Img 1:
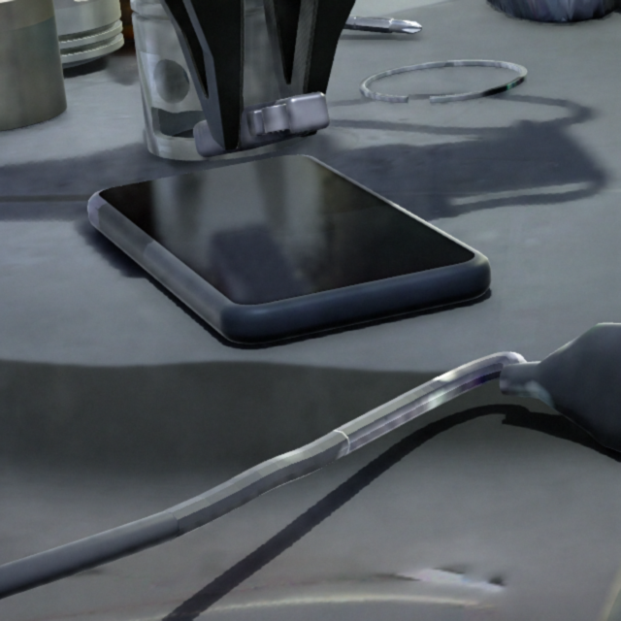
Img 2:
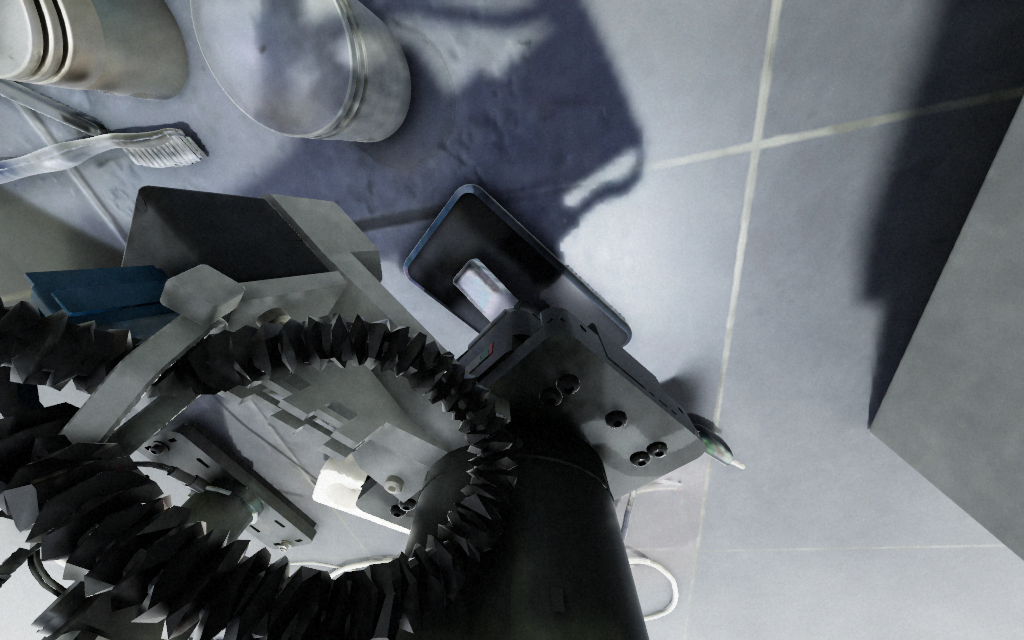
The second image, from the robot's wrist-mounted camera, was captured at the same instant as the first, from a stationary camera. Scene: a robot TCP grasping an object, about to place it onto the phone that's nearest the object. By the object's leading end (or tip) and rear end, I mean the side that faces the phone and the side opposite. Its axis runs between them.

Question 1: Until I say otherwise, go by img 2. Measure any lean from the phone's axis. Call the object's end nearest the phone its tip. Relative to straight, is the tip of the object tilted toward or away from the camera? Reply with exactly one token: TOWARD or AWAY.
AWAY

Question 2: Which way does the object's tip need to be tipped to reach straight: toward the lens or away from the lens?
Toward the lens, by 9°.

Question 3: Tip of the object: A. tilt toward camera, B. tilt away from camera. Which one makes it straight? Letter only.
A

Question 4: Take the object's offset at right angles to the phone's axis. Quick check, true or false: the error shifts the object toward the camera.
True

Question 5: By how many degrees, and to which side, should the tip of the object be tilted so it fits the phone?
13° to the left

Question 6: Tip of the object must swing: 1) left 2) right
1

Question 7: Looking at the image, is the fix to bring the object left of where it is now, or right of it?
The fix is to bring it right.

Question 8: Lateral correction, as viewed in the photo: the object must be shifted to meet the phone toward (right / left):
Right
